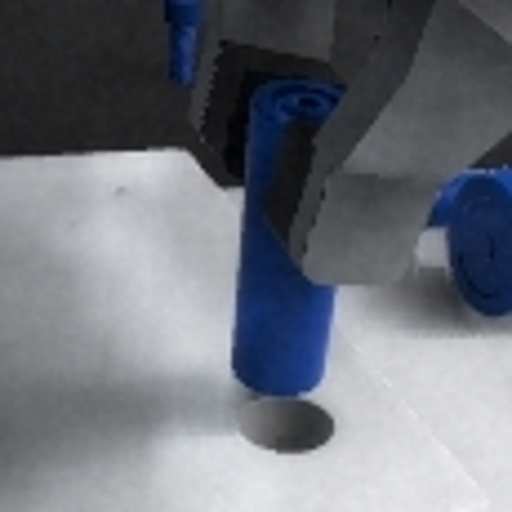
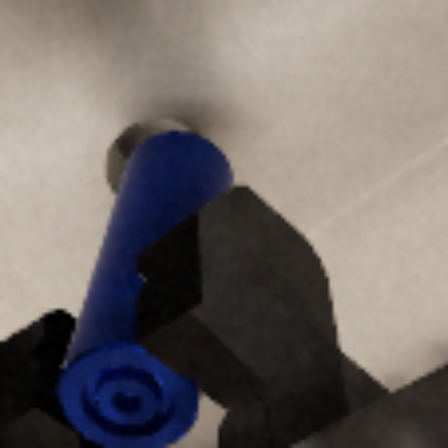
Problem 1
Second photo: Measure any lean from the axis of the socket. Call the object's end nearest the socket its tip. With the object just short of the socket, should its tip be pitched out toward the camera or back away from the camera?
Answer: Back away from the camera
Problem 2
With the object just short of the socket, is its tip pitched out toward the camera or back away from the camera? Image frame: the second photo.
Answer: Out toward the camera
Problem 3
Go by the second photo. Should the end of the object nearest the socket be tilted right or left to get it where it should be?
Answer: left
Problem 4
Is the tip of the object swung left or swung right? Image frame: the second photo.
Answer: It's swung right.
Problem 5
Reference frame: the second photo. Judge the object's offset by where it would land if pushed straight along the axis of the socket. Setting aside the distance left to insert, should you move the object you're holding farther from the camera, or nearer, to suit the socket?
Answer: Farther
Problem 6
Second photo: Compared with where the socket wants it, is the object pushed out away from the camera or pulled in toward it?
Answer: Pulled in
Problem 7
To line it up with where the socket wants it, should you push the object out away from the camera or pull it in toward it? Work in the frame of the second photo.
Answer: Push out
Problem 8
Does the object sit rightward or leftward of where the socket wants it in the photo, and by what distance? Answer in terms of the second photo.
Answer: Rightward, 3.1 mm
